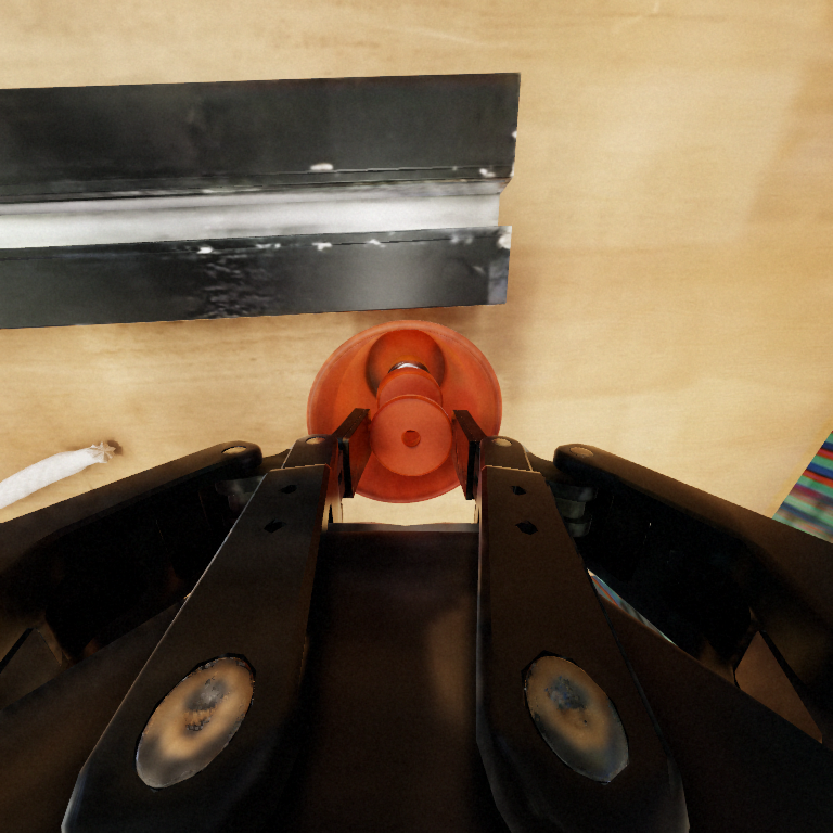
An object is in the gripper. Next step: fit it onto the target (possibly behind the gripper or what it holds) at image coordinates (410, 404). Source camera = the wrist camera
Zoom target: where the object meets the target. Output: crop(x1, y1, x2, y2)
crop(340, 360, 500, 520)
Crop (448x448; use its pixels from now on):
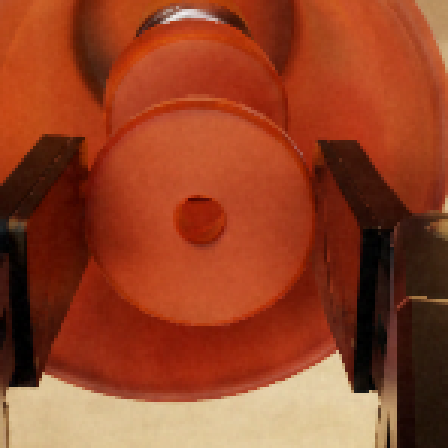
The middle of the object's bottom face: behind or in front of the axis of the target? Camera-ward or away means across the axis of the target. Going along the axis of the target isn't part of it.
Behind
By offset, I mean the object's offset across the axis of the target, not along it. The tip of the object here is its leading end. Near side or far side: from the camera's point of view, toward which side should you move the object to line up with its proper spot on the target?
Near side
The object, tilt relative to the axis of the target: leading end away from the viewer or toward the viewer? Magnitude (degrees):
Away, 7°
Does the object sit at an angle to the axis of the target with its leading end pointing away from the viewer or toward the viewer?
Away
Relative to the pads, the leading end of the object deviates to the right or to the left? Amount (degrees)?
0°
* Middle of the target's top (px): (197, 123)
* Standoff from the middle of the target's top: 26.7 mm
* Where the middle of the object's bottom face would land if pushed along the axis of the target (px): (198, 144)
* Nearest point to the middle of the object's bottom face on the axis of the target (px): (201, 180)
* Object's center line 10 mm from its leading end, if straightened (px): (204, 232)
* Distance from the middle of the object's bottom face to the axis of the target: 4.3 mm
